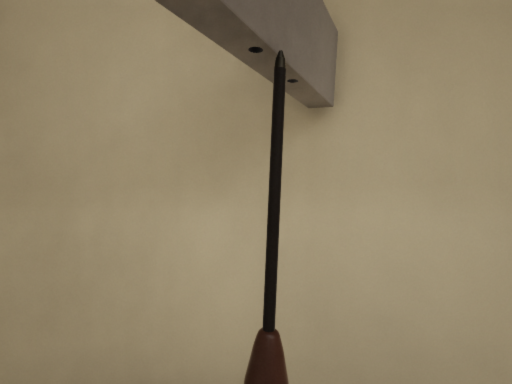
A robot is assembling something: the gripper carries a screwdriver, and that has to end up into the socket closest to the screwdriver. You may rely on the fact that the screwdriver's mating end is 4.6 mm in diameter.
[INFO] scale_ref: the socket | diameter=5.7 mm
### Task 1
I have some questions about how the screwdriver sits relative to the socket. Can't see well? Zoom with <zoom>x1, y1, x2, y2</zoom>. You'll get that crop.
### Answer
<zoom>220, 10, 350, 140</zoom>
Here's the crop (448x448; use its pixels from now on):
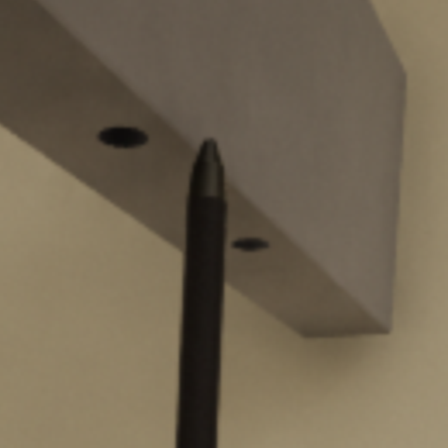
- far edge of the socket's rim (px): (123, 147)
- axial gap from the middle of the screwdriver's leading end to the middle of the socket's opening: 1.0 mm
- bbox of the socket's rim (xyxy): [97, 126, 148, 147]
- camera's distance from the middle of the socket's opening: 12.7 cm
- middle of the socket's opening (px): (122, 137)

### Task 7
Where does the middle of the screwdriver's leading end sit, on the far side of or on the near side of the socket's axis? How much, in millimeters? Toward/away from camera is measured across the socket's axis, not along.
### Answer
2.2 mm to the near side

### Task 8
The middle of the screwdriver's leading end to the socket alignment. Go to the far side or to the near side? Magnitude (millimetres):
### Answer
2.2 mm to the far side
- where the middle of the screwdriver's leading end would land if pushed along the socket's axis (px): (210, 132)
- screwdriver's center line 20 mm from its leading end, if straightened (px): (200, 327)
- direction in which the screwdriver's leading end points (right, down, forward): [0.05, -1.00, 0.02]
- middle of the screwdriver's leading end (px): (209, 141)
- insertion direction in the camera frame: [0.05, -1.00, -0.06]
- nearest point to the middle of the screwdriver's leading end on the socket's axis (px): (122, 146)
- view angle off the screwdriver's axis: 64 degrees

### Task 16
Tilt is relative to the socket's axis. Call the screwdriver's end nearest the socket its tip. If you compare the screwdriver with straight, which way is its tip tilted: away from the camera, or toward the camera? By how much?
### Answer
Away from the camera, 5 degrees

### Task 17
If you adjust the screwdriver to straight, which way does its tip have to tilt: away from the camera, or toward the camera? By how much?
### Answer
Toward the camera, 5 degrees
